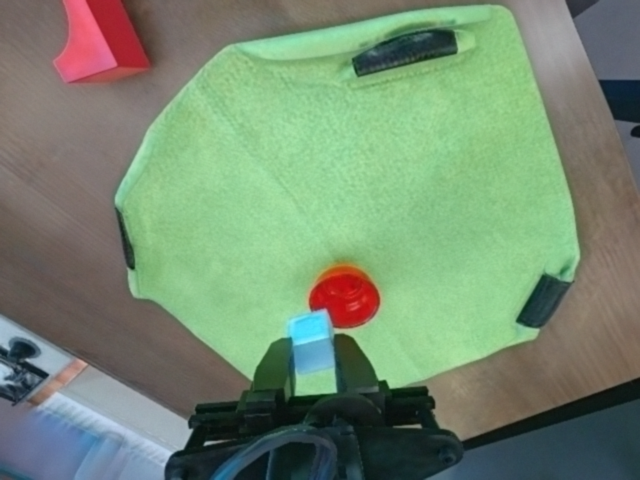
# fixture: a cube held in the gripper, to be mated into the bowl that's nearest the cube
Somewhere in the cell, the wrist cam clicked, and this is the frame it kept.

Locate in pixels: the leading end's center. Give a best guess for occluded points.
(312, 326)

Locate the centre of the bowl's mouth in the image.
(344, 303)

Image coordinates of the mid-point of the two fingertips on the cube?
(313, 355)

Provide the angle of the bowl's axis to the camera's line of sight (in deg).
41

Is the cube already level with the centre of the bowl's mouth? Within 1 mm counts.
no

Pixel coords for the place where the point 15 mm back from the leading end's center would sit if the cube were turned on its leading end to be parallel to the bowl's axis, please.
(311, 346)

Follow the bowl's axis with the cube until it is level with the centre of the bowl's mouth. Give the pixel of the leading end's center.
(314, 305)

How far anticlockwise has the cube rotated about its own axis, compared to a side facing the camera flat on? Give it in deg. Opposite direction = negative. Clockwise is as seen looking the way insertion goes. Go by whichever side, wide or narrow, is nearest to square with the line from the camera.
+15

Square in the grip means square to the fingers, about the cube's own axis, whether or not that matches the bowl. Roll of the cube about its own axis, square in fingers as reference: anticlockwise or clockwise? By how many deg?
13° anticlockwise
